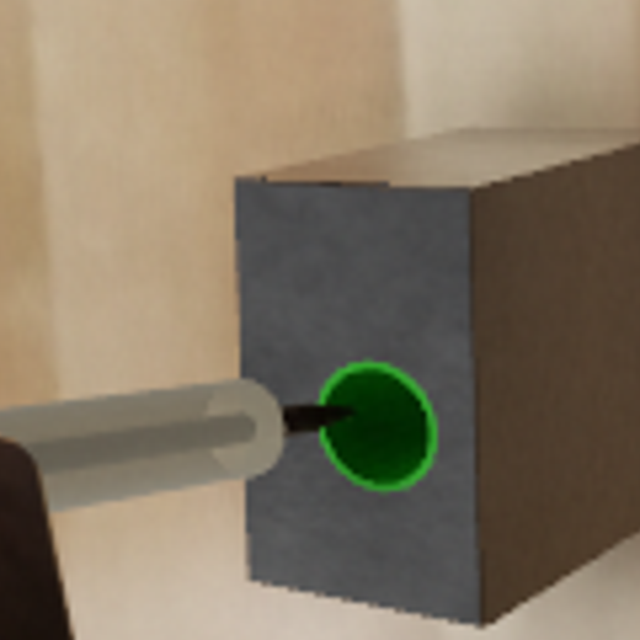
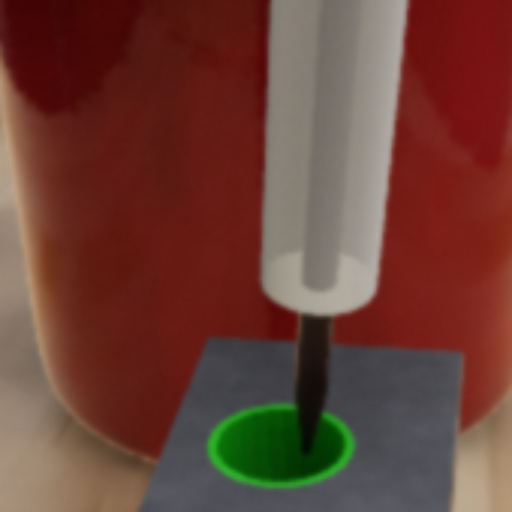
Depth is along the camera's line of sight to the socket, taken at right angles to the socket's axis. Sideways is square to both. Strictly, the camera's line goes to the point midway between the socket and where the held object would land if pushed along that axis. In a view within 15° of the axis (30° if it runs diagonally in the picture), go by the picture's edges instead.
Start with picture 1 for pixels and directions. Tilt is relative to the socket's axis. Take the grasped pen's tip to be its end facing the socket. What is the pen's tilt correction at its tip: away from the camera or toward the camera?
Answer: The tip needs 2° away from the camera.

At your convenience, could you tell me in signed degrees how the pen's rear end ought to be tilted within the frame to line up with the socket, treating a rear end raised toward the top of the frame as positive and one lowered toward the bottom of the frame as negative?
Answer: -8°

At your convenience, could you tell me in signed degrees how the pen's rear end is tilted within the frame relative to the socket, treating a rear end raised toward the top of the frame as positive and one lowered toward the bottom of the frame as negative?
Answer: +8°

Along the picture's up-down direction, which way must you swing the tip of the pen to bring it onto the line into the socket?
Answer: Upward

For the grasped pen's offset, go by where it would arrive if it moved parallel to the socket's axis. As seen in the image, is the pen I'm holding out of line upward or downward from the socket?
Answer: upward

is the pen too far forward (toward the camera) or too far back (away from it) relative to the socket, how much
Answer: too far back, 1.5 mm
